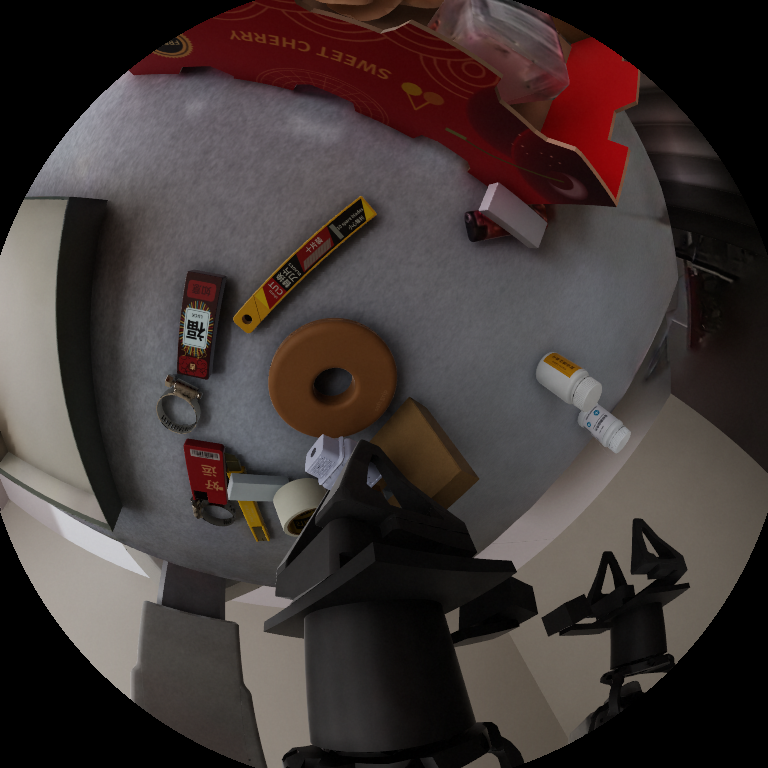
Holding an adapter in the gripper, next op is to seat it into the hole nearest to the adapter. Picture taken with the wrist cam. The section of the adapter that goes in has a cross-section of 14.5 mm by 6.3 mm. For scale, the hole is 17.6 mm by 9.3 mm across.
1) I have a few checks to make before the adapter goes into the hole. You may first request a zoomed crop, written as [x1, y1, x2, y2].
[320, 410, 450, 540]
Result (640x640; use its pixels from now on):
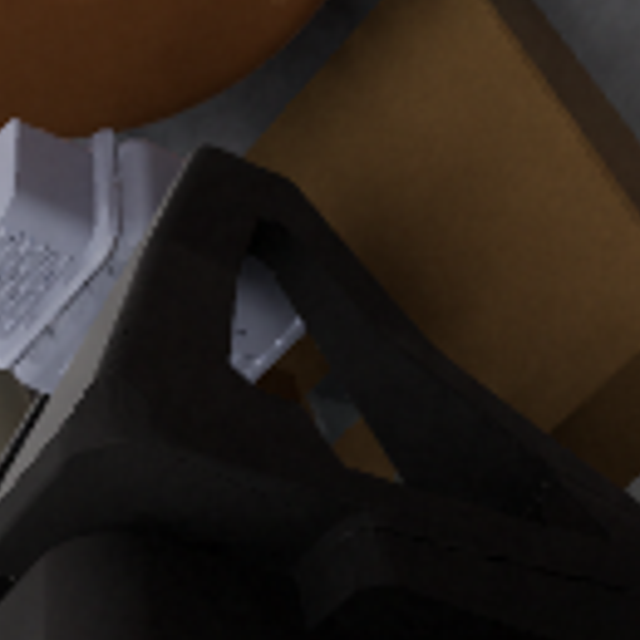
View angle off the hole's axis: 48.9°
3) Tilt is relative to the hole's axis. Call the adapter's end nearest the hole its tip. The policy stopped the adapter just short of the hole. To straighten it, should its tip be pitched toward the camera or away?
Its tip should be pitched away from the camera.
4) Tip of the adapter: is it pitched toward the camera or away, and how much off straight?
Toward, 6.5°
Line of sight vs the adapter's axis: 56.9°
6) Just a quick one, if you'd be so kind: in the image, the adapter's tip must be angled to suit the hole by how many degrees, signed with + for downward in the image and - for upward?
-1.7°
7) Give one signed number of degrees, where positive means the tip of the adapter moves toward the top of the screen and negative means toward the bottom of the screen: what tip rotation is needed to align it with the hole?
1.7
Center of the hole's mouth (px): [361, 378]
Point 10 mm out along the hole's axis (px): [308, 359]
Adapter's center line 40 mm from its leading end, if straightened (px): [82, 272]
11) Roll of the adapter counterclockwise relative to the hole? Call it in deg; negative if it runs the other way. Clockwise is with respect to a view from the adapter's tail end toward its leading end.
-4.4
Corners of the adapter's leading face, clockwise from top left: [289, 379], [355, 317], [363, 351], [296, 413]
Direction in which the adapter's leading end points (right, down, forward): [0.78, 0.49, 0.39]
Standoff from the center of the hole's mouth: 6.4 mm
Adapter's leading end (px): [325, 366]
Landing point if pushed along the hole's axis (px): [359, 378]
